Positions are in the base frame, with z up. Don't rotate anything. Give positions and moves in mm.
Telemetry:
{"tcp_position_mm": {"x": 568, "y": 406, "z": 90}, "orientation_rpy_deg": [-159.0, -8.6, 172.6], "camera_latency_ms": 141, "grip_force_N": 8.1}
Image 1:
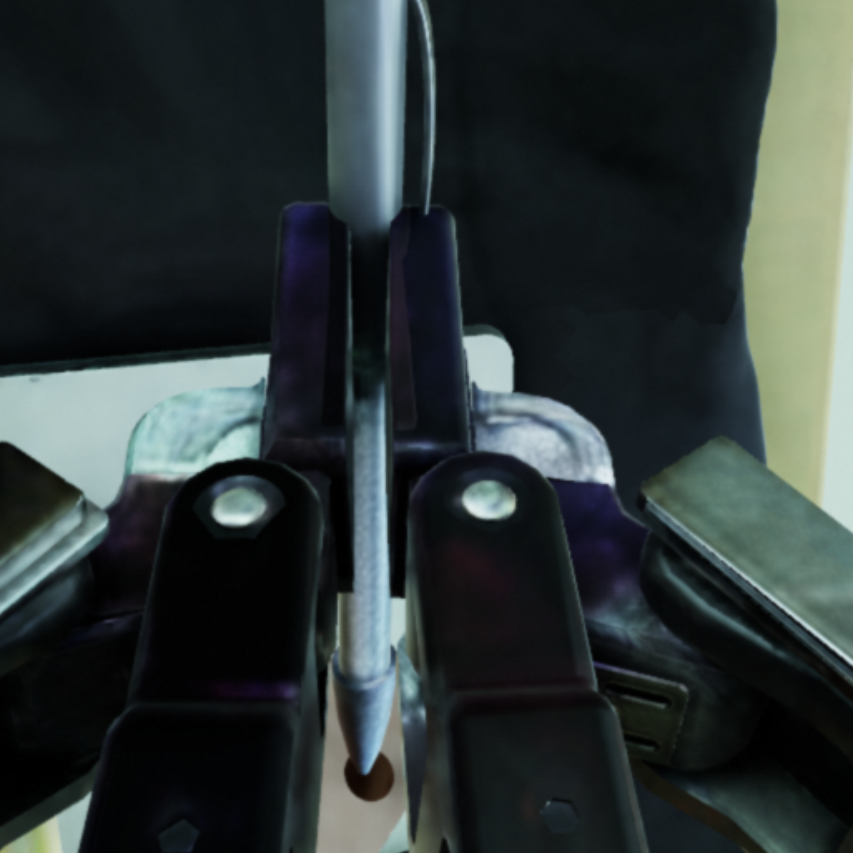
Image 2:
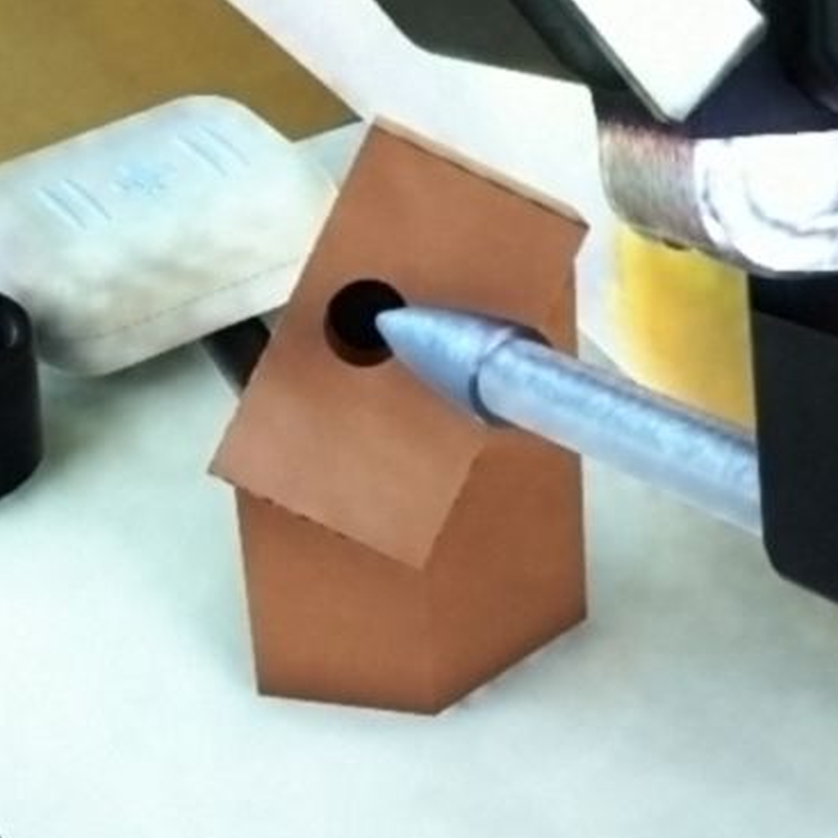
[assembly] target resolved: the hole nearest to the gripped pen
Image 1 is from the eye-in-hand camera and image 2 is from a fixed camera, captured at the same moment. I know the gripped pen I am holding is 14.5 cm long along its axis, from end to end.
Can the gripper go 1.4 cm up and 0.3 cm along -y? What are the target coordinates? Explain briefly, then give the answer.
Now at {"x": 568, "y": 406, "z": 90}
Move by {"x": 0, "y": -3, "z": 14}
x: 568 + 0 = 568
y: 406 - 3 = 403
z: 90 + 14 = 104
Answer: {"x": 568, "y": 403, "z": 104}
